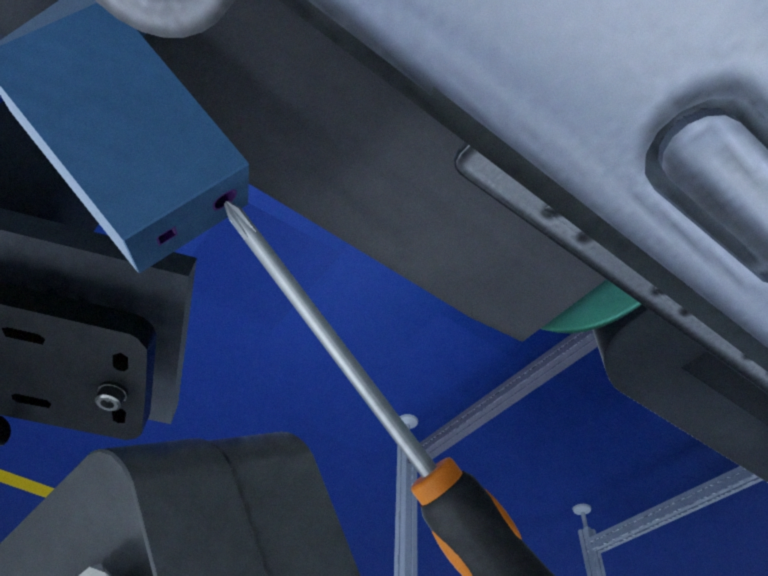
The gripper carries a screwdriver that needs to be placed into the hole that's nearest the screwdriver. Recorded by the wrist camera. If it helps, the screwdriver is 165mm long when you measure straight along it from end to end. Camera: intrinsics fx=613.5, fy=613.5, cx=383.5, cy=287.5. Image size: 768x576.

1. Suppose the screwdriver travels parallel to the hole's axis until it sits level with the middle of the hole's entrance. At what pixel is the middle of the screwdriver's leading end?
[224, 199]
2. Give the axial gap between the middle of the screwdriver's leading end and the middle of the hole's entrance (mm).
1.0 mm
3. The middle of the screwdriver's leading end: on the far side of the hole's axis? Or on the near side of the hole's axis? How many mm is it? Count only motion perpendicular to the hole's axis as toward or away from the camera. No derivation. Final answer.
near side, 0.7 mm
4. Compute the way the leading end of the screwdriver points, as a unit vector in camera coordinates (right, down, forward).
[-0.61, -0.78, 0.15]
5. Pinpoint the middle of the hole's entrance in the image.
[224, 200]
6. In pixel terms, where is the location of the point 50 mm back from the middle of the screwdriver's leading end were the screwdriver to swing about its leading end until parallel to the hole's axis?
[357, 361]
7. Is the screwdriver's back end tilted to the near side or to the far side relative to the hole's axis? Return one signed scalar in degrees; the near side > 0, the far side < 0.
2
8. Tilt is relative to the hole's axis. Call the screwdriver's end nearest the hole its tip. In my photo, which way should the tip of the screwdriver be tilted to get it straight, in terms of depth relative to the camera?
Toward the camera
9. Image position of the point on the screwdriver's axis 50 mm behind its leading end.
[350, 366]
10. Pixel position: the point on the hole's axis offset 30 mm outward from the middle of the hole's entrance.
[301, 293]
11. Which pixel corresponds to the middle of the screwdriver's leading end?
[226, 202]
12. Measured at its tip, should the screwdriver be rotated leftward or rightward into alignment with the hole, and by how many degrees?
Leftward, 2°
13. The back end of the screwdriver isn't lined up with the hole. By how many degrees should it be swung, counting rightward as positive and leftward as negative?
+2°
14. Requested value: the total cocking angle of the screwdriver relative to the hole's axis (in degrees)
3 degrees
